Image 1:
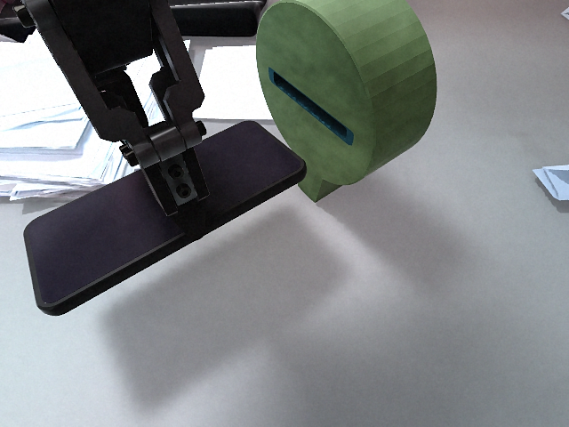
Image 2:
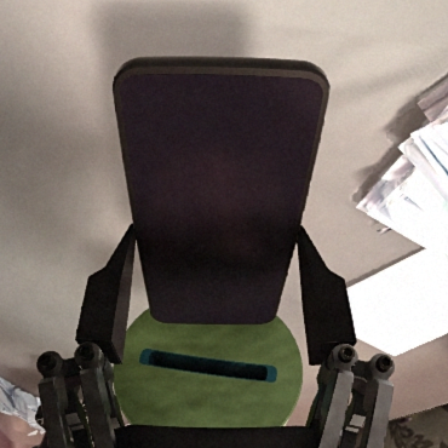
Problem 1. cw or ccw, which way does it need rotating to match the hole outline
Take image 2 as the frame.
cw
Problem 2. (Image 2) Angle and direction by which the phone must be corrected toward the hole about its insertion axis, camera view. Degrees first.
9° clockwise
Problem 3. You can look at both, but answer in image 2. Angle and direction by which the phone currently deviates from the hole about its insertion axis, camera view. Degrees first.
9° counterclockwise
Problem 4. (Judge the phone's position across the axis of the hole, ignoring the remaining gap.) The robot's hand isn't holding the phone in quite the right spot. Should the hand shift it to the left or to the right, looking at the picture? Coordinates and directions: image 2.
It should shift it to the left.
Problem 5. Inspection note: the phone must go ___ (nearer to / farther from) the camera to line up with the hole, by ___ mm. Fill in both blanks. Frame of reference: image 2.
Nearer to, 19.9 mm
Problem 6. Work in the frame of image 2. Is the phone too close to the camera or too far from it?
Too far
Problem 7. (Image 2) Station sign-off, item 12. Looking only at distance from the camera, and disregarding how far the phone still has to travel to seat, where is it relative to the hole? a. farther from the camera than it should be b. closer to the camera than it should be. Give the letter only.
a
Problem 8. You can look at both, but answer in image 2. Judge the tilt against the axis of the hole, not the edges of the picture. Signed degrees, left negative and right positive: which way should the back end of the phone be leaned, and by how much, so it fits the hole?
-2°
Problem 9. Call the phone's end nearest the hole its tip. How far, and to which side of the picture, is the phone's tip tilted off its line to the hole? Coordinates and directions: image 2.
2° to the left
